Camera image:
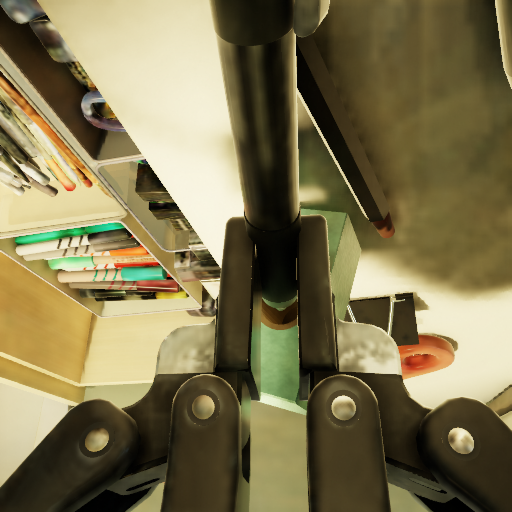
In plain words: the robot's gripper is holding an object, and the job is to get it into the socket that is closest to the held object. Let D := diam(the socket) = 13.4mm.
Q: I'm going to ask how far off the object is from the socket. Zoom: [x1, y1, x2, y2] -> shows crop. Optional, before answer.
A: [170, 210, 370, 410]
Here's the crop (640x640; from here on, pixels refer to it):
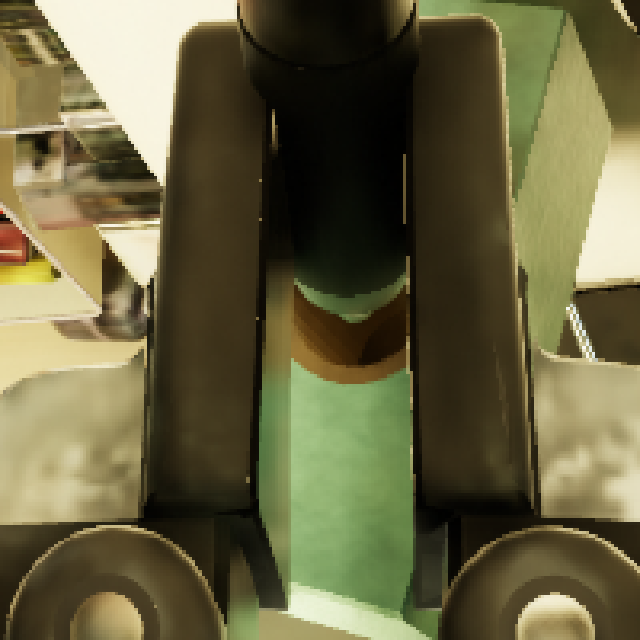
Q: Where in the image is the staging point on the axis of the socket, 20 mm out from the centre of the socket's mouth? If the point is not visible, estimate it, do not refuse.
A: (286, 209)
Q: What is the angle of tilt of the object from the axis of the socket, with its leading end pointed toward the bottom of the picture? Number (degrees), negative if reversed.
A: 7
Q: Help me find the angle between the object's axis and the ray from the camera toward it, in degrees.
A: 28°
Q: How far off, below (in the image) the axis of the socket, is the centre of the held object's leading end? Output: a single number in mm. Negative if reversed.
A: 2.5
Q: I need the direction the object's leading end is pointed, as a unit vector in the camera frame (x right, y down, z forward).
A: [0.09, 0.56, 0.82]
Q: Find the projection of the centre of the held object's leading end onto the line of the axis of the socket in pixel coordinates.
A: (351, 285)
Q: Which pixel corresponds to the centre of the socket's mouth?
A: (360, 296)
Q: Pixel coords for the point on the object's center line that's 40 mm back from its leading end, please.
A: (329, 33)
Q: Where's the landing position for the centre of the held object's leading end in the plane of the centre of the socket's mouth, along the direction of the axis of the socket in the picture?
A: (364, 321)
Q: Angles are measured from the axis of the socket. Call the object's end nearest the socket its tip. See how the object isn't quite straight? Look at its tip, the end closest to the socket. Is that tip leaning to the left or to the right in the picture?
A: Left
